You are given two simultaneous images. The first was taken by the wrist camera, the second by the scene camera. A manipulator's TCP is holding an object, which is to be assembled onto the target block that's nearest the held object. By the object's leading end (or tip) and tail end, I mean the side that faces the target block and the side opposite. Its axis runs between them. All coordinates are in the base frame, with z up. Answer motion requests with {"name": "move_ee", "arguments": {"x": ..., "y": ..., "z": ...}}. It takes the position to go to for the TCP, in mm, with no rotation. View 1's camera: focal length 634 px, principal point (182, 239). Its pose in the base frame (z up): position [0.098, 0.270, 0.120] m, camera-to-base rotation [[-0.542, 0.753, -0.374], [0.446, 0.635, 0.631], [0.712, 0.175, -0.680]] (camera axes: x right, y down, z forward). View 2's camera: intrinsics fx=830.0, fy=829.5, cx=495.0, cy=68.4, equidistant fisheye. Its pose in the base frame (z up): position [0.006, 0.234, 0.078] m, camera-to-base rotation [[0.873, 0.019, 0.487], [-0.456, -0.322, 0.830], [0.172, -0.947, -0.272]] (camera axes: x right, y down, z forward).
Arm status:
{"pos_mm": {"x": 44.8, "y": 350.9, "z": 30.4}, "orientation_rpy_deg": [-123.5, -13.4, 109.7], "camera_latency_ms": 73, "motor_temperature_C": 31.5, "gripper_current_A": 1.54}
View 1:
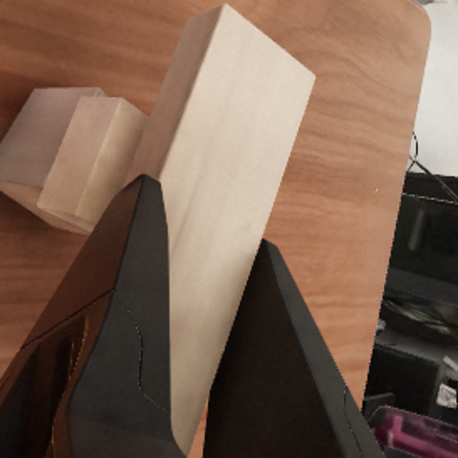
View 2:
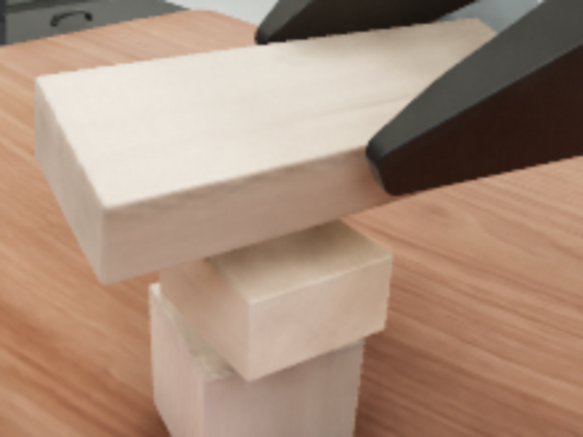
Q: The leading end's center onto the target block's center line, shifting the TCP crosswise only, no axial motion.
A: {"name": "move_ee", "arguments": {"x": 36.5, "y": 345.7, "z": 30.4}}

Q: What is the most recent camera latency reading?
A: 73 ms

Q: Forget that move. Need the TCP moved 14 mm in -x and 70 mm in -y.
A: {"name": "move_ee", "arguments": {"x": 30.8, "y": 280.9, "z": 30.4}}
